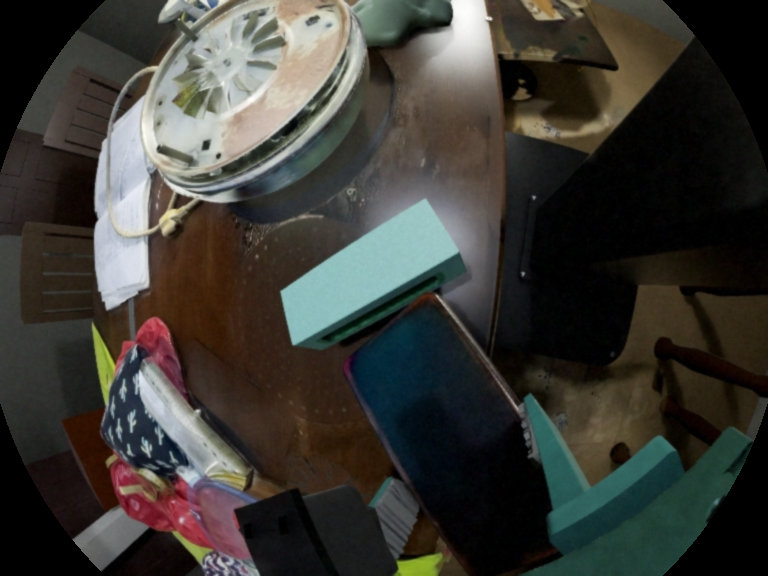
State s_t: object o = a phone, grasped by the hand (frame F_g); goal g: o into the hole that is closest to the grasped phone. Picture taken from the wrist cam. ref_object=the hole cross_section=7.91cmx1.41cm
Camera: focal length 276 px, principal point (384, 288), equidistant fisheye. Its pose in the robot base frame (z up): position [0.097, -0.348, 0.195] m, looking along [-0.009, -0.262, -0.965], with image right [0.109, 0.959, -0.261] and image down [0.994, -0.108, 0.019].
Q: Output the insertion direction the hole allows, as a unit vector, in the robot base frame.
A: [-0.87, -0.36, -0.34]
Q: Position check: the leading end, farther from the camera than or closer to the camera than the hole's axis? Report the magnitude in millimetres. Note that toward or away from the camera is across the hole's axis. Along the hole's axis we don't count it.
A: closer, 2.3 mm
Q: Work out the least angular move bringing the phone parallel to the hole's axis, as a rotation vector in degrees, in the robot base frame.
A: [2, 3, -10]
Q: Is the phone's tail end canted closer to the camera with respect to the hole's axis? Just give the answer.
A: yes
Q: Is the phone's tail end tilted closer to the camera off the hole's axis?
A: yes
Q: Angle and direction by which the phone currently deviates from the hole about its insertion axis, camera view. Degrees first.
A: 7° counterclockwise
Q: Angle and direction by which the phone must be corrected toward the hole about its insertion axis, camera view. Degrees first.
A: 7° clockwise
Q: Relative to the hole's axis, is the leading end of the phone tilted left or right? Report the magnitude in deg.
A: left, 9 degrees
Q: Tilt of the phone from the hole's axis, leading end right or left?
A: left
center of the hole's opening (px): (378, 312)
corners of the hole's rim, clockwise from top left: (319, 338), (435, 275), (440, 282), (332, 341)
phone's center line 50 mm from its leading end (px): (432, 405)
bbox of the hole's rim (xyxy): [319, 275, 440, 341]
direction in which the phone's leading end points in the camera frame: [-0.48, -0.72, 0.50]
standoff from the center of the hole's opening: 11.5 mm
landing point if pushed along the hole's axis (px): (377, 311)
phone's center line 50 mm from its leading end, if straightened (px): (418, 412)
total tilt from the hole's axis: 11 degrees
